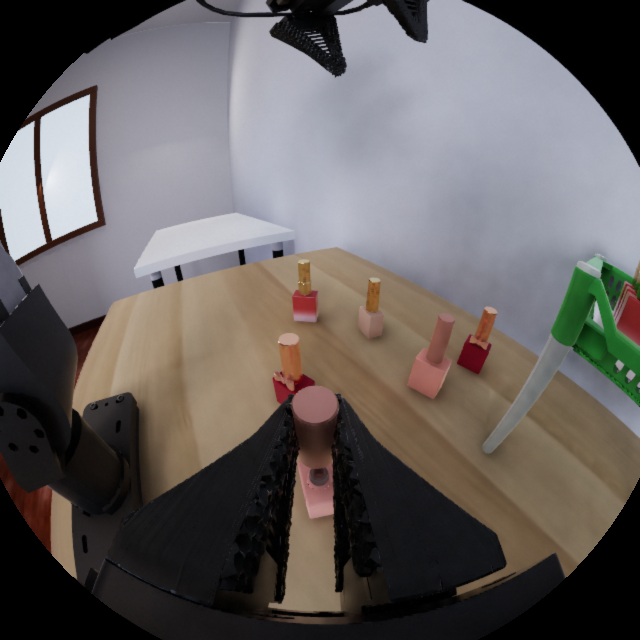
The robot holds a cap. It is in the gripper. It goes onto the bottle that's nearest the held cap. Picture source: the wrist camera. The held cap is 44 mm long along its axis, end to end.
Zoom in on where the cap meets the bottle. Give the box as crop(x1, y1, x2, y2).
crop(270, 390, 390, 510)
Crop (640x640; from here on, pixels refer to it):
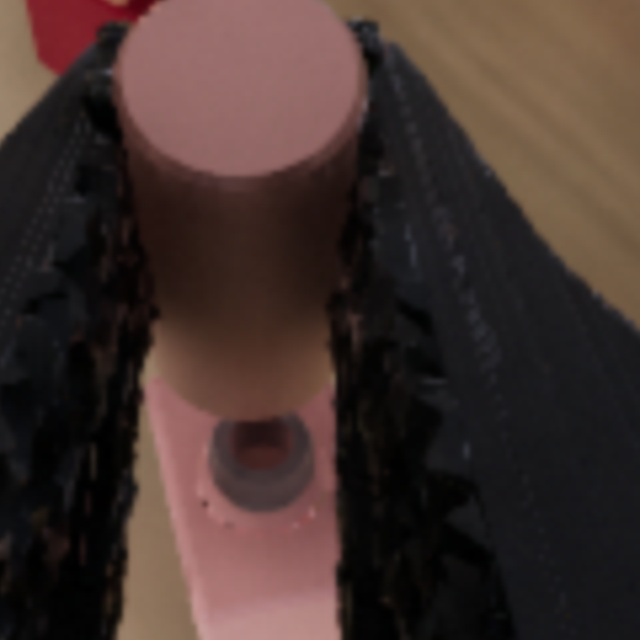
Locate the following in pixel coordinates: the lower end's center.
(246, 330)
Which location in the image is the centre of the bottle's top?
(261, 441)
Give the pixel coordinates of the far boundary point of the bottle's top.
(258, 398)
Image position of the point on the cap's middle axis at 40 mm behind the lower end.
(240, 106)
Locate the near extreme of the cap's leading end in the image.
(251, 421)
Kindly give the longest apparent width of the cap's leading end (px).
199 px
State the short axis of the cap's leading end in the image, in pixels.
176 px
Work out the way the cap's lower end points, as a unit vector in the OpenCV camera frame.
[0.00, 0.78, 0.62]
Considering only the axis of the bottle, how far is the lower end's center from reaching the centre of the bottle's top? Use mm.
27.6 mm
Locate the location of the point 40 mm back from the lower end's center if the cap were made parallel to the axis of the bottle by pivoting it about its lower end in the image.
(230, 49)
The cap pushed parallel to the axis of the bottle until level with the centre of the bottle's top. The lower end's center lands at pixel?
(253, 444)
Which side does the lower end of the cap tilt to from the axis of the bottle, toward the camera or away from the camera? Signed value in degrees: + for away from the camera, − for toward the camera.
6
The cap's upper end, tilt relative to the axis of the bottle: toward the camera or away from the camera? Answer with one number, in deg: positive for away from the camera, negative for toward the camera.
-6
